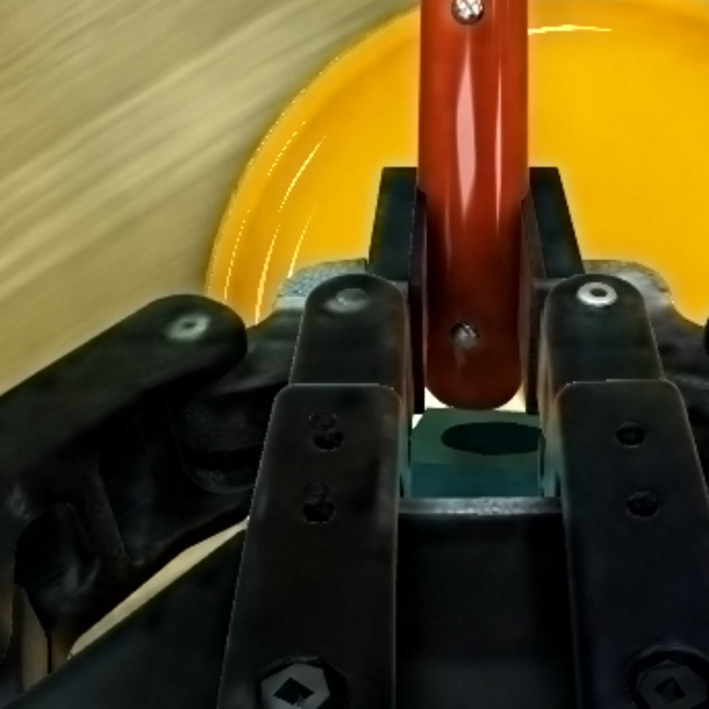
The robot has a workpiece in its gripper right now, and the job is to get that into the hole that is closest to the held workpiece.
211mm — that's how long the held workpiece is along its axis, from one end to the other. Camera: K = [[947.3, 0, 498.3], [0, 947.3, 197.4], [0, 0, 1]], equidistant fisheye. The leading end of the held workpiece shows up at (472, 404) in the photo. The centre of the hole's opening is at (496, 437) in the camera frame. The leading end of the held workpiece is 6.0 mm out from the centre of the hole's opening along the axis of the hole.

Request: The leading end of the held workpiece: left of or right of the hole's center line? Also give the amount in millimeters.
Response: 3.9 mm left

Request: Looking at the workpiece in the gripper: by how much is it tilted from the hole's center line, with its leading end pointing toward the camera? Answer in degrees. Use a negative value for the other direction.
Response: -13

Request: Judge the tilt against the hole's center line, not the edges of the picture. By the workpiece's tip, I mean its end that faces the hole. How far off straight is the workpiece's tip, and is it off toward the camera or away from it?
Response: 13°, away from the camera
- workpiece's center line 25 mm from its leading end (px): (472, 269)
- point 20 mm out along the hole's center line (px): (495, 324)
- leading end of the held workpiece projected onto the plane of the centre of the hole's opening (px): (473, 437)
